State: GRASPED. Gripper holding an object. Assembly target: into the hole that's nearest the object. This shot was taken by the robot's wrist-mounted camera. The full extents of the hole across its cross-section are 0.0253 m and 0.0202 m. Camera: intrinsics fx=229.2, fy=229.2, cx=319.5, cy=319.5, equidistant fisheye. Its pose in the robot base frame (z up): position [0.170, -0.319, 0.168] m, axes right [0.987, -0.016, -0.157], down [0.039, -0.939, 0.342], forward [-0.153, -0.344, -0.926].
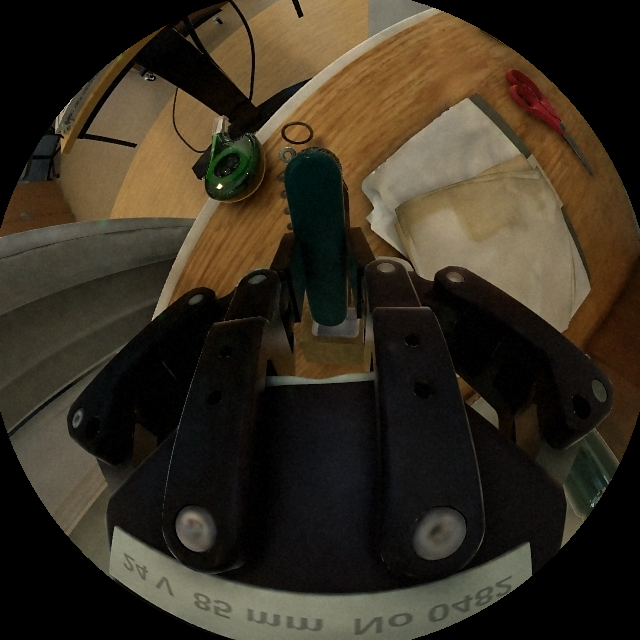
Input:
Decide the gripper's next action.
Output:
Swing the object's back end 2 degrees closer to the camera, pivoting on its leading end. Roll it 2 degrees clockwise, as seen from its back end. Move the object 3.0 mm right. Then guide it straight in.

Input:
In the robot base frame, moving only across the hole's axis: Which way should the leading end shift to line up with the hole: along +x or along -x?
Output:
+x

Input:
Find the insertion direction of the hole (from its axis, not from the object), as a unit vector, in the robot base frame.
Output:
[0.00, -0.83, -0.55]

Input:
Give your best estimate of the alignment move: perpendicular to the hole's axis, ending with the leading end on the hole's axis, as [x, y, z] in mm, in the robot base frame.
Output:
[2.8, 0.5, -0.7]

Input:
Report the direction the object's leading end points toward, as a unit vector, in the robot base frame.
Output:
[0.02, -0.85, -0.52]

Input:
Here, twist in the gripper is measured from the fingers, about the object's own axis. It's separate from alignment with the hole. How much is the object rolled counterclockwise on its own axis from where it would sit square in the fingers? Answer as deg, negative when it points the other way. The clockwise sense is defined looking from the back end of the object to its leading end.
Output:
-6

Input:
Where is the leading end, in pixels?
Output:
(330, 318)

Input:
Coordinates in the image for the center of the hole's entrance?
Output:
(336, 321)

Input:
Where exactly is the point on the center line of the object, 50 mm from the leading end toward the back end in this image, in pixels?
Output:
(321, 244)

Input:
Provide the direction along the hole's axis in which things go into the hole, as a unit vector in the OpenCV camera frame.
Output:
[0.10, 0.59, 0.80]

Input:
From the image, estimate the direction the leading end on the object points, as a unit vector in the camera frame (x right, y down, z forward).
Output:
[0.11, 0.62, 0.77]

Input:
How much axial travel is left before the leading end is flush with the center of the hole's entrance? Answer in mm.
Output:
4.1 mm

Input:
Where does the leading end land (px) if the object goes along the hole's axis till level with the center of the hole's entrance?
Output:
(331, 322)
